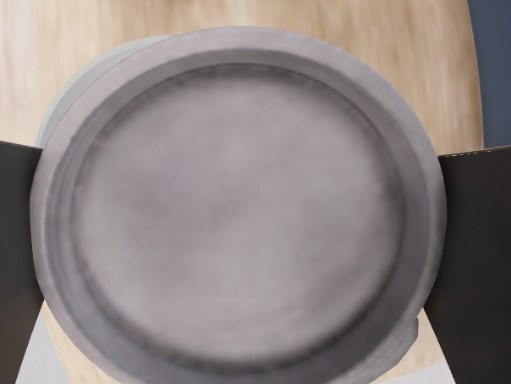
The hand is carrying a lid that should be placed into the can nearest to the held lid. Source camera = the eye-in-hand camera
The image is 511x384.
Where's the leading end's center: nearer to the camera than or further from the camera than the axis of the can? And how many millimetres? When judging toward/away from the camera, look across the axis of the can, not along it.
0 mm

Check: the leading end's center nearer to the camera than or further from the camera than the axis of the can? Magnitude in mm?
0 mm

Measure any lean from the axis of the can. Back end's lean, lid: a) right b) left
a

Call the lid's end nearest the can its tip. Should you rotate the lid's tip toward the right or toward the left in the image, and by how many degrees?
Toward the right, 3°

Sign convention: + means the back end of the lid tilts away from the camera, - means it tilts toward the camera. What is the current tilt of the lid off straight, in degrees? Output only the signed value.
-2

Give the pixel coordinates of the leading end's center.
(240, 238)

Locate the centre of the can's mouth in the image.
(172, 202)

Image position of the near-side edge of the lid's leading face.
(291, 67)

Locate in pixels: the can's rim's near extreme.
(216, 46)

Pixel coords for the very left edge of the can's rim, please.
(37, 153)

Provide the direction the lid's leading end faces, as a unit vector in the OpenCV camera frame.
[-0.03, -0.01, 1.00]

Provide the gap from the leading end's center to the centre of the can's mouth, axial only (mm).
8 mm

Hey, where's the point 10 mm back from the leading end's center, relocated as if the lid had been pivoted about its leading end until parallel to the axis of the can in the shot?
(240, 264)

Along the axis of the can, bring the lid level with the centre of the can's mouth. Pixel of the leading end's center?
(240, 222)

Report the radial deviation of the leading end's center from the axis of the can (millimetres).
13 mm
